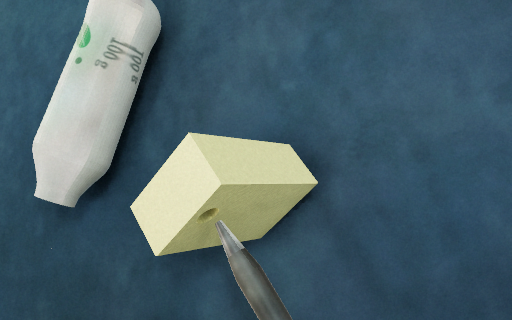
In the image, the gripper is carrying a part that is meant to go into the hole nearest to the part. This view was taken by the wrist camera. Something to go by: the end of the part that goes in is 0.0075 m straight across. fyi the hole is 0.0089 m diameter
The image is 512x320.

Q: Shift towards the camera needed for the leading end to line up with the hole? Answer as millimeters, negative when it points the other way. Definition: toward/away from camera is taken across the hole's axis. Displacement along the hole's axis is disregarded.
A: 3
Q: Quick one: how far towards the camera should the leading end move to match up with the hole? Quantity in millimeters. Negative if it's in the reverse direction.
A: 3
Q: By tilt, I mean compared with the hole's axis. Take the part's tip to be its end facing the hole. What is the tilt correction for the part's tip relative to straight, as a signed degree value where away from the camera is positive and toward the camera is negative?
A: +7°
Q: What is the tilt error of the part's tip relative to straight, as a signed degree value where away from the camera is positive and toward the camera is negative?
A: -7°
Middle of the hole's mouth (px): (207, 215)
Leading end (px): (218, 222)
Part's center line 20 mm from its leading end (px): (247, 271)
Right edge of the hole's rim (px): (218, 209)
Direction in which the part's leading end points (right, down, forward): [-0.52, -0.79, 0.31]
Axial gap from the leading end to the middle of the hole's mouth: 3 mm
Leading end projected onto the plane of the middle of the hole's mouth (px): (214, 216)
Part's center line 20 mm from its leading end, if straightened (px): (246, 269)
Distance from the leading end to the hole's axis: 4 mm
